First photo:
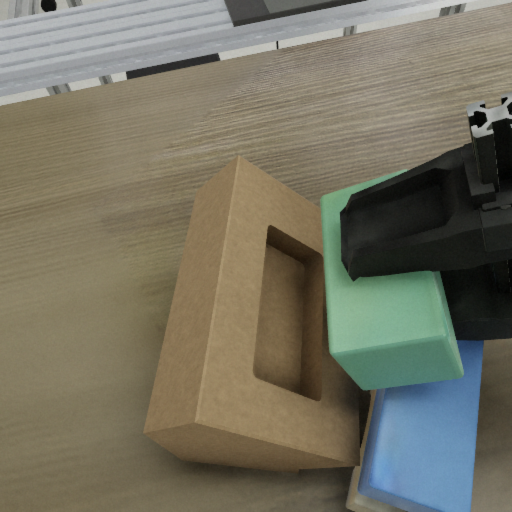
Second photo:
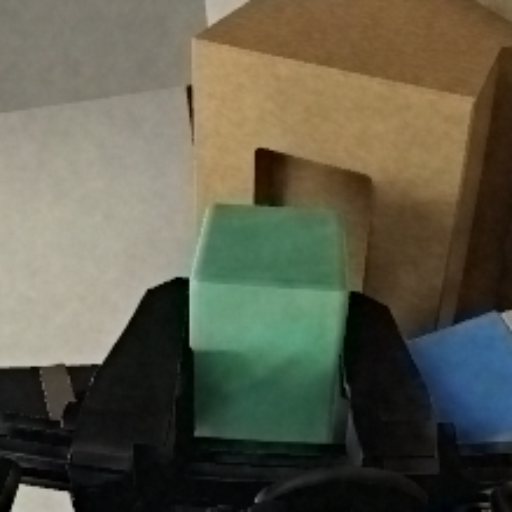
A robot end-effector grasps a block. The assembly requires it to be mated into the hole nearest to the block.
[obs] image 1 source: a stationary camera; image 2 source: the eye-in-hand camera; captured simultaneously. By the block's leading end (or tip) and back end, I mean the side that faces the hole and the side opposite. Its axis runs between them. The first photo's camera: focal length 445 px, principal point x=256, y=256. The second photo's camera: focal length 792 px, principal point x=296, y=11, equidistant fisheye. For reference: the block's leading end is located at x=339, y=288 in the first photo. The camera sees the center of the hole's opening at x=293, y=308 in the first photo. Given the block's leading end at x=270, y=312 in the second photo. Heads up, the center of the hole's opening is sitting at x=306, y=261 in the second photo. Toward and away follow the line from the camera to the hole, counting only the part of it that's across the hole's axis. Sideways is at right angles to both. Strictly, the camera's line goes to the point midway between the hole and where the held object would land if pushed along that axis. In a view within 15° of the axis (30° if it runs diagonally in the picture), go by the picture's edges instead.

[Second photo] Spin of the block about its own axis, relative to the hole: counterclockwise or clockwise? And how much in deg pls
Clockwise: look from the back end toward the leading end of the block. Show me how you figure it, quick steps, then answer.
Across its leading end, its midline runs from x=206, y=307 to x=334, y=316
Matched to the hole, that would run from x=206, y=308 to x=334, y=316
So it's rolled about 0°
Final answer: 0 degrees

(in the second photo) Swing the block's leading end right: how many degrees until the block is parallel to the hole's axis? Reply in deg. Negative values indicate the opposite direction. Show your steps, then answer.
Leading end at x=270, y=312
20 mm back along its center line: x=265, y=370
If it were straight, that would be at x=229, y=367
The difference has a component of 30.1 px right
At about 4.76 px/mm, that's 30.1 / 4.76 = 6.3 mm
Its back end leans asin(6.3 / 20) = 18° that way, so its leading end points left
Final answer: 18

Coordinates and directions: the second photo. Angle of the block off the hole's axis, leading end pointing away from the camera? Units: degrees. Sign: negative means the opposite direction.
14
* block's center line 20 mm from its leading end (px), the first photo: x=401, y=274
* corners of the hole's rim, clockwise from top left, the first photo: x=267, y=222, x=323, y=255, x=321, y=402, x=251, y=378
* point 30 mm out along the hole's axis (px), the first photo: x=359, y=280
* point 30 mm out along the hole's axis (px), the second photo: x=253, y=335
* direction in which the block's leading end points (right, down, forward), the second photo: [0.02, -0.28, 0.96]
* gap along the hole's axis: 21.6 mm
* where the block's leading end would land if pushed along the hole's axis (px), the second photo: x=306, y=261
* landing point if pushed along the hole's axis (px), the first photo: x=293, y=307

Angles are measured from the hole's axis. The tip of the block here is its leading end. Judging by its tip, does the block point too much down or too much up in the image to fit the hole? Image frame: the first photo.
up

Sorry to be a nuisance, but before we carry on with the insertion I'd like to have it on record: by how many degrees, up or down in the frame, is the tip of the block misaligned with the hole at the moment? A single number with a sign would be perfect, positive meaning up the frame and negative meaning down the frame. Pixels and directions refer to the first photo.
+10°
